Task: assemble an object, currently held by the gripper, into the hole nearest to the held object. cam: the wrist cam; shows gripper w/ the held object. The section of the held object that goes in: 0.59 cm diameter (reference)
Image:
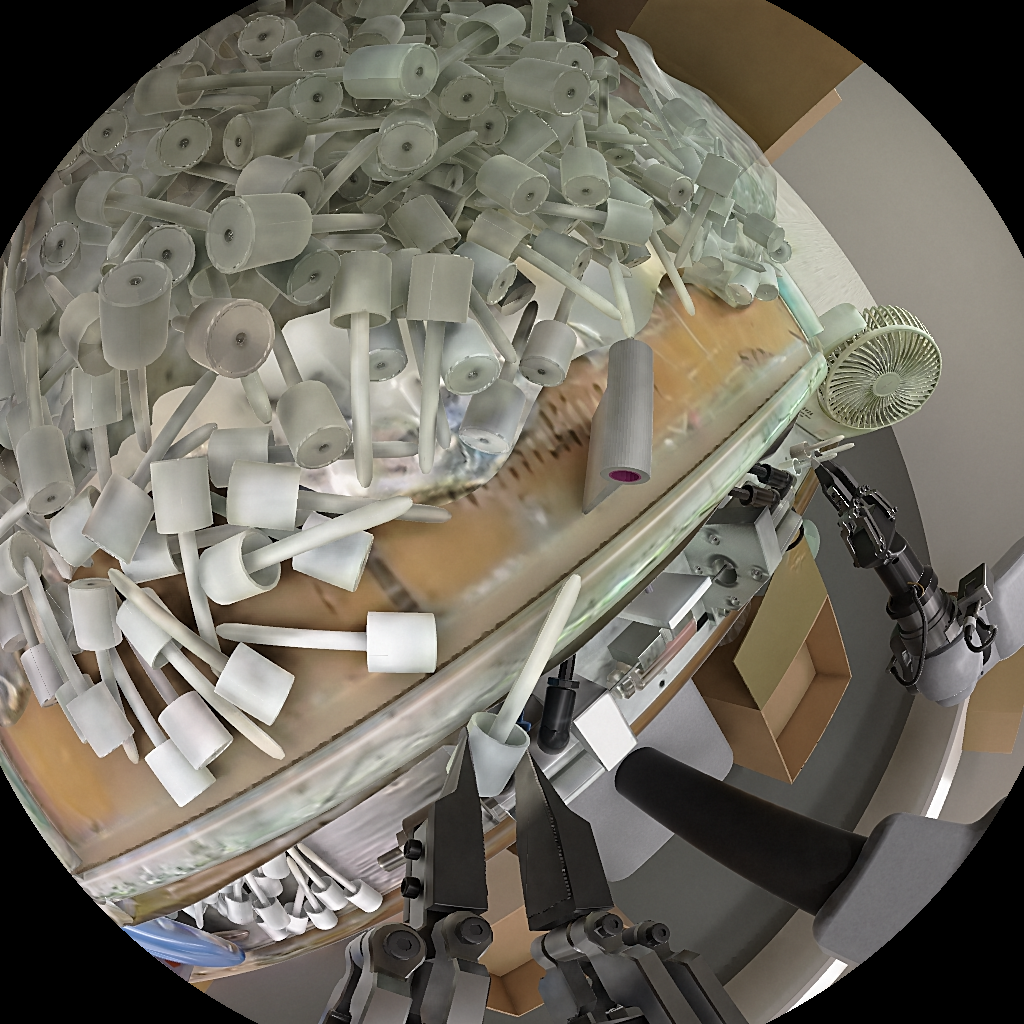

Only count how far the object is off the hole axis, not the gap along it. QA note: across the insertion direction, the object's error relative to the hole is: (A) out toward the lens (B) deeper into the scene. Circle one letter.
B
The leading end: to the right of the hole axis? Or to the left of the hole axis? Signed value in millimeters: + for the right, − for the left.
-10.3
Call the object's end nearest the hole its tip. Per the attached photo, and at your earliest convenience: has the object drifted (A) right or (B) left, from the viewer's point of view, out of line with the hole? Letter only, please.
B
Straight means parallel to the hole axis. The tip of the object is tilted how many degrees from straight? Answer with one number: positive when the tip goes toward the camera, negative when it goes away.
+4.6°
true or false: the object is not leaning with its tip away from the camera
true
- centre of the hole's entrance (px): (625, 476)
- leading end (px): (577, 574)
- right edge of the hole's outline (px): (639, 477)
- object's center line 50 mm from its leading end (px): (505, 721)
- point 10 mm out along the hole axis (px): (622, 510)
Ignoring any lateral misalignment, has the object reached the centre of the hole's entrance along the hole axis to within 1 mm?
no
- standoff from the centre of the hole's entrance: 27.9 mm
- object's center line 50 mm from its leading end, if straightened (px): (549, 741)
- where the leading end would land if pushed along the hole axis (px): (589, 482)
